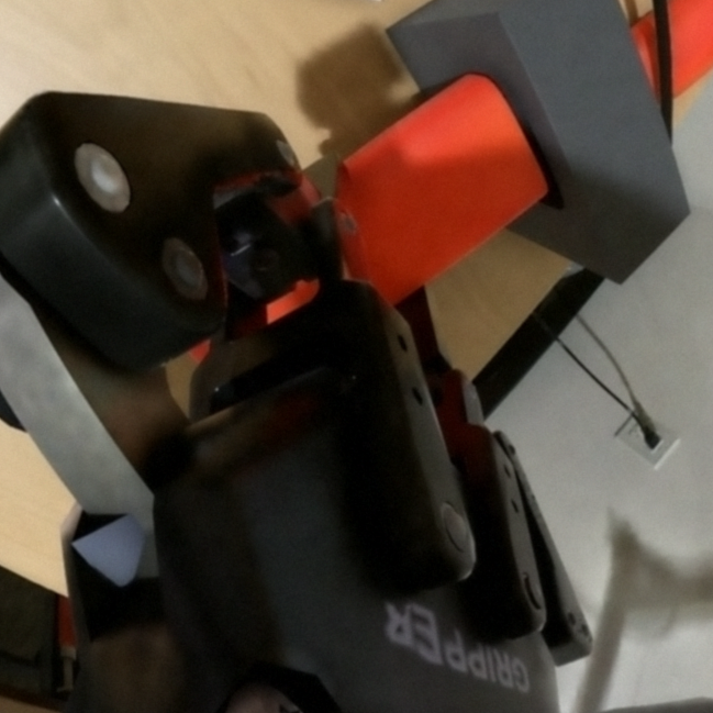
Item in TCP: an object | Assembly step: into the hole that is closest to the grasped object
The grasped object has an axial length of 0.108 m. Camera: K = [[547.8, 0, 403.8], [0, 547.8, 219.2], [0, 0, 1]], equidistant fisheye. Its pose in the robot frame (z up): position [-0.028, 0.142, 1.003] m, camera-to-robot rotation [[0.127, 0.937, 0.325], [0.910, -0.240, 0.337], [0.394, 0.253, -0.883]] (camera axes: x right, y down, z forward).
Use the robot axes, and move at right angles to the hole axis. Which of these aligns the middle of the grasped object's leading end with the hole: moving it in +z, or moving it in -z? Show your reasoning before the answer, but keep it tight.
Move down in the image ≈ 6.7 mm, along [0.81, 0.37, 0.46]
Move away from the camera ≈ 5.7 mm, along [0.42, 0.19, -0.89]
z: 6.7 × 0.46 + 5.7 × -0.89 = -2.0 mm
=> -z

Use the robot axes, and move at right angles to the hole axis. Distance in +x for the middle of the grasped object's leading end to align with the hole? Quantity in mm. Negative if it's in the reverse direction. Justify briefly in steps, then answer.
Move down in the image ≈ 6.7 mm, along [0.81, 0.37, 0.46]
Move away from the camera ≈ 5.7 mm, along [0.42, 0.19, -0.89]
x: 6.7 × 0.81 + 5.7 × 0.42 = 7.8 mm
=> 7.8

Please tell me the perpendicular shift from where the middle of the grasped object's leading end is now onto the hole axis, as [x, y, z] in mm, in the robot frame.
[7.8, 3.6, -2.0]

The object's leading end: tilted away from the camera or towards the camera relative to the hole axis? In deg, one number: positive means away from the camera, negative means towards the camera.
-4

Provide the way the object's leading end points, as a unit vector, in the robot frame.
[-0.42, 0.91, 0.07]

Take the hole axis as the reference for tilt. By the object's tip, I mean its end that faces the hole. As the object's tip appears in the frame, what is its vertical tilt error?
Tip tilted down

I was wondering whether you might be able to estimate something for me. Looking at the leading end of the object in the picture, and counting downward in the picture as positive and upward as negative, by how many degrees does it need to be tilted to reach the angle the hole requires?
-2°

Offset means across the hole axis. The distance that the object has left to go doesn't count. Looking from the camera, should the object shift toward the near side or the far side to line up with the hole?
Far side

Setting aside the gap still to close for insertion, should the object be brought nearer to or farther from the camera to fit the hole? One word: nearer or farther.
farther

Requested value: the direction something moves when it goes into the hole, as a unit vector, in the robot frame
[-0.41, 0.91, 0.00]

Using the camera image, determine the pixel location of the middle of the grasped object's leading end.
(508, 134)

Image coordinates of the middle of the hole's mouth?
(523, 152)

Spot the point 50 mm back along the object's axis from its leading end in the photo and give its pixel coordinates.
(367, 238)

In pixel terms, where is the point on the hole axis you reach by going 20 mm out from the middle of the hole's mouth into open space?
(473, 191)

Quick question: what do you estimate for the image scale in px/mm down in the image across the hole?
3.4

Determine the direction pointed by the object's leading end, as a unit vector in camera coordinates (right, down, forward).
[0.80, -0.59, 0.11]

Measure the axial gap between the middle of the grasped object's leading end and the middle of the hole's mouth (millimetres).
2.6 mm

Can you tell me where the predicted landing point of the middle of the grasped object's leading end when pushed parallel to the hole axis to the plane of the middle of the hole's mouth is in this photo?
(515, 129)

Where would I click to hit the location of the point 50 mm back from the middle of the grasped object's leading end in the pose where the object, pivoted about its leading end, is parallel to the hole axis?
(370, 241)

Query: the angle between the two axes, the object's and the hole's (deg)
4°
